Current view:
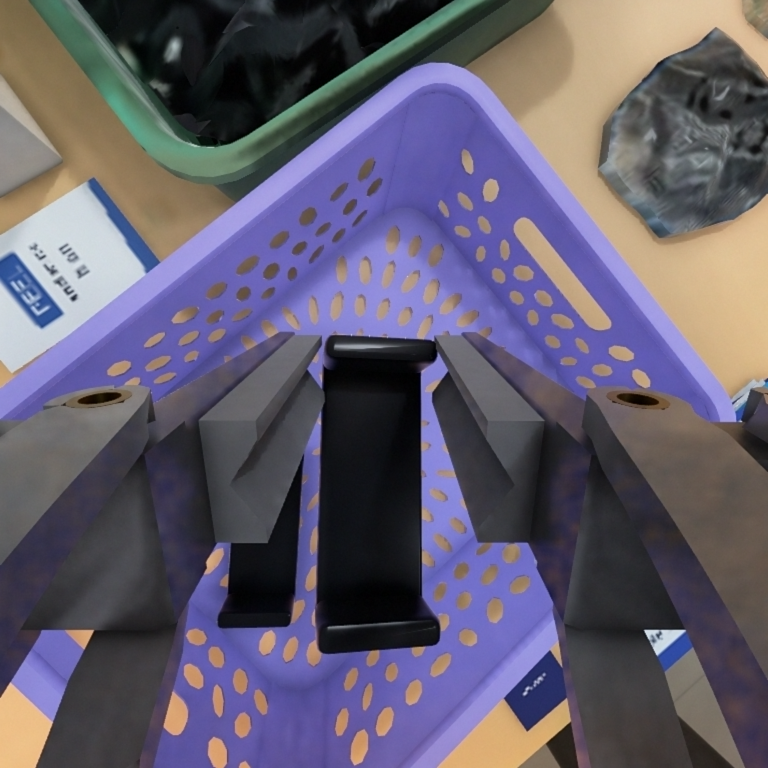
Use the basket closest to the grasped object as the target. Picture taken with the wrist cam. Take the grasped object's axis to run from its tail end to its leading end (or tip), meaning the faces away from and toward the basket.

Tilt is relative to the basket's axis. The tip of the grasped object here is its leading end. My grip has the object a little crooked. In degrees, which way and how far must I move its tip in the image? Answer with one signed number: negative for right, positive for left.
-2.4°

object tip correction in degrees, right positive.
2.4

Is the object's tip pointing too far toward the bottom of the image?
Yes

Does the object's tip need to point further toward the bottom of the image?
No

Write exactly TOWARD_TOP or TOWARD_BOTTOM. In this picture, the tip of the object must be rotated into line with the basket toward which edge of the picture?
TOWARD_TOP
